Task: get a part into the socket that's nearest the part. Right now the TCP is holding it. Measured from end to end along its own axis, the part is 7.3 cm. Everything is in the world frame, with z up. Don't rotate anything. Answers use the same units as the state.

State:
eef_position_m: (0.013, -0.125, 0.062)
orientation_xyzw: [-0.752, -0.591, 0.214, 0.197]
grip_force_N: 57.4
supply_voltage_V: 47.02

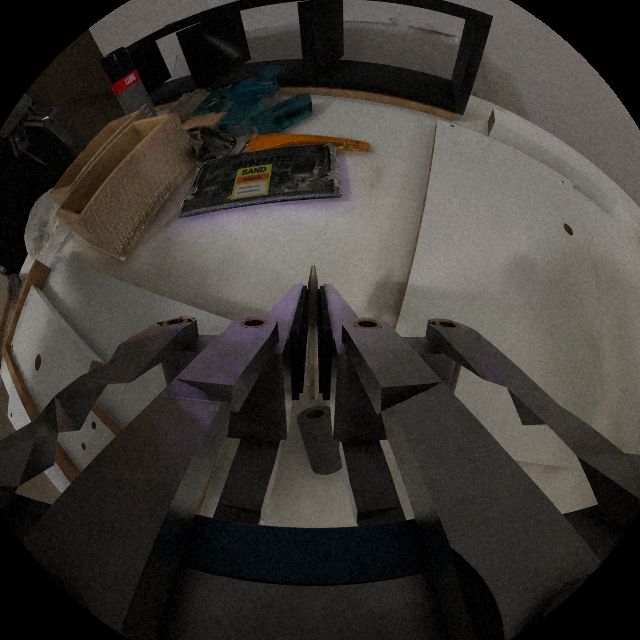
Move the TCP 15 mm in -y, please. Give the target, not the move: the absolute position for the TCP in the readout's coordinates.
(0.013, -0.140, 0.062)
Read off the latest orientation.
[-0.752, -0.591, 0.214, 0.197]
